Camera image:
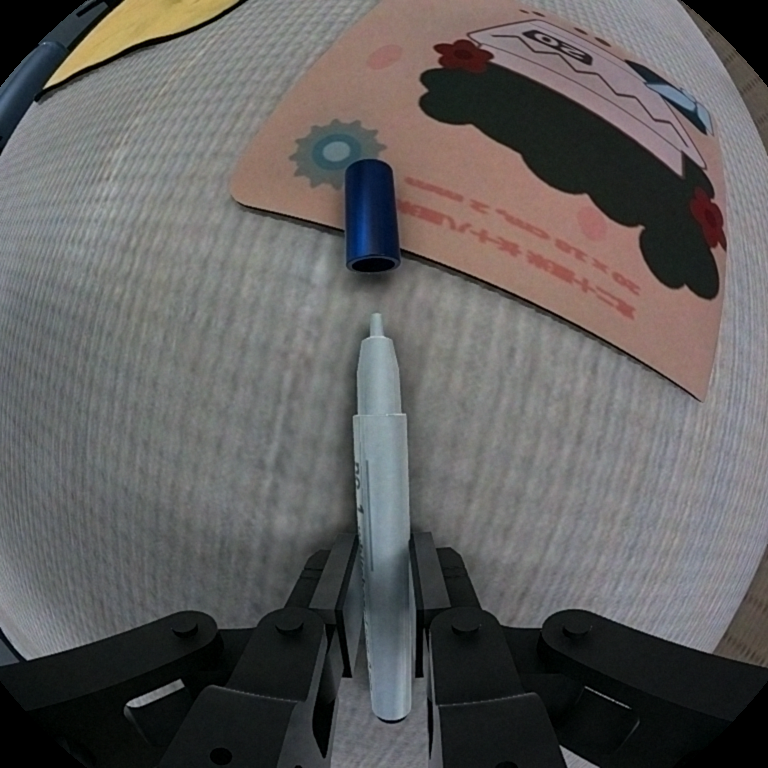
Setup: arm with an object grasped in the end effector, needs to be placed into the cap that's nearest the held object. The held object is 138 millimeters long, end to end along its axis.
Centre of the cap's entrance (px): (373, 265)
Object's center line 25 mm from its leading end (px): (379, 409)
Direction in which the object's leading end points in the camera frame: [-0.04, -1.00, 0.07]
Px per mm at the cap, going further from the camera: 1.2
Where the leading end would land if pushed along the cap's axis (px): (373, 268)
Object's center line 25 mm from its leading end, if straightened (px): (381, 409)
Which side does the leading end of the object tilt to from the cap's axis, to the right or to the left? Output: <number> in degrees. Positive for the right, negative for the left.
1
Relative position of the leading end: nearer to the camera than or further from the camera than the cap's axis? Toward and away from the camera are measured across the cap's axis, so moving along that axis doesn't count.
Further
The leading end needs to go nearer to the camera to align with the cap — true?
Yes
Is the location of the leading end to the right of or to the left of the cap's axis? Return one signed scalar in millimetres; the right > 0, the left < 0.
0.1
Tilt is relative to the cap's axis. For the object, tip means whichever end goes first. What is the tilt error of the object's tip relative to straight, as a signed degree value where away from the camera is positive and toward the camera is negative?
+5°
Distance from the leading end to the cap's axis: 2.3 mm
